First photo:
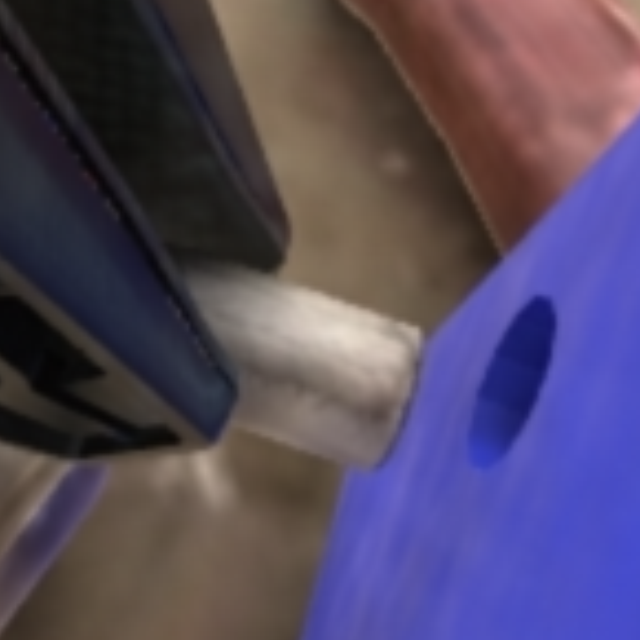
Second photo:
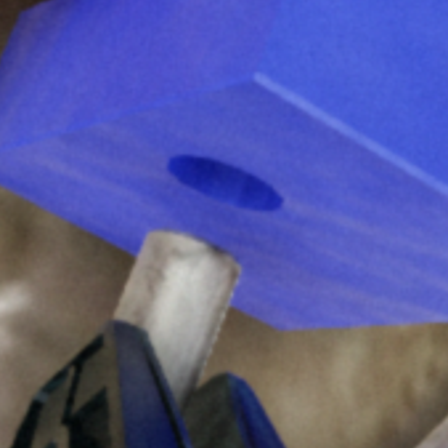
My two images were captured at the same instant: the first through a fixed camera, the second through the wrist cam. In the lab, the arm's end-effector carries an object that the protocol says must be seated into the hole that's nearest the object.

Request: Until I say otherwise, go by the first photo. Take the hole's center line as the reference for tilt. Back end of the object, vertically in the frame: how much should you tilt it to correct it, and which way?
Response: 2°, up
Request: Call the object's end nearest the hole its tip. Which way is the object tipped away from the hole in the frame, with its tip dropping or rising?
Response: rising
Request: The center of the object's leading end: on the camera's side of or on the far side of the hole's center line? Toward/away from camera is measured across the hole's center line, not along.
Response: far side
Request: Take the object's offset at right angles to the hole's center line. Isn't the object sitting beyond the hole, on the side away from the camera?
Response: Yes
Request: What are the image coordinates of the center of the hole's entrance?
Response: (510, 382)
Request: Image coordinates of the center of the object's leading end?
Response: (400, 402)
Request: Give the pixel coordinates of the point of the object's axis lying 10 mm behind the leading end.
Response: (255, 350)
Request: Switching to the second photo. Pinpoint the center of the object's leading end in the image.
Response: (196, 246)
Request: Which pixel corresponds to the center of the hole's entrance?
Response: (224, 183)
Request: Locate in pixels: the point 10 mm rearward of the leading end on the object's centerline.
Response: (159, 342)
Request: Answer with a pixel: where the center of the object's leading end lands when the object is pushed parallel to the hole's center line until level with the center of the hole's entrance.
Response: (215, 196)
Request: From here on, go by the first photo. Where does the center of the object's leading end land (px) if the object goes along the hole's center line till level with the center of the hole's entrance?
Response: (475, 432)
